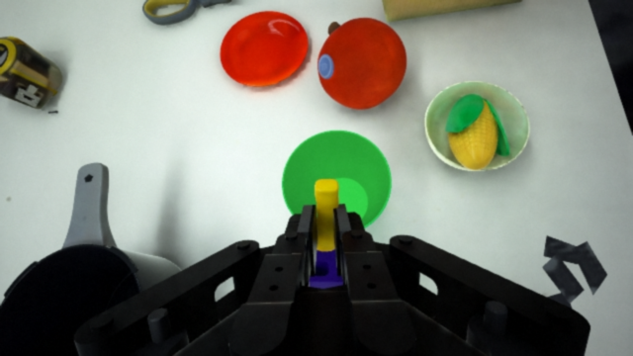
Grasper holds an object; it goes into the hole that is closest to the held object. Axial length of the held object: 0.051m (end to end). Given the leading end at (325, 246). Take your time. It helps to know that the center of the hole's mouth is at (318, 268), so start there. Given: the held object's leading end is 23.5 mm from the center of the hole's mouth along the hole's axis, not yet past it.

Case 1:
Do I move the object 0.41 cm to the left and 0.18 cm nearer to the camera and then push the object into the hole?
Yes. It's already straight, so go ahead.
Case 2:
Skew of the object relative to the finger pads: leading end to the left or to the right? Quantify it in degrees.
Left, 3 degrees
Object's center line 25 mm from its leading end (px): (325, 219)
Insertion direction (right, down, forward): [0.01, 0.74, 0.67]
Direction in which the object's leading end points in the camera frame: [0.01, 0.75, 0.66]
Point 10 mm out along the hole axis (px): (318, 260)
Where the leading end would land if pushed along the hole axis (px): (325, 266)
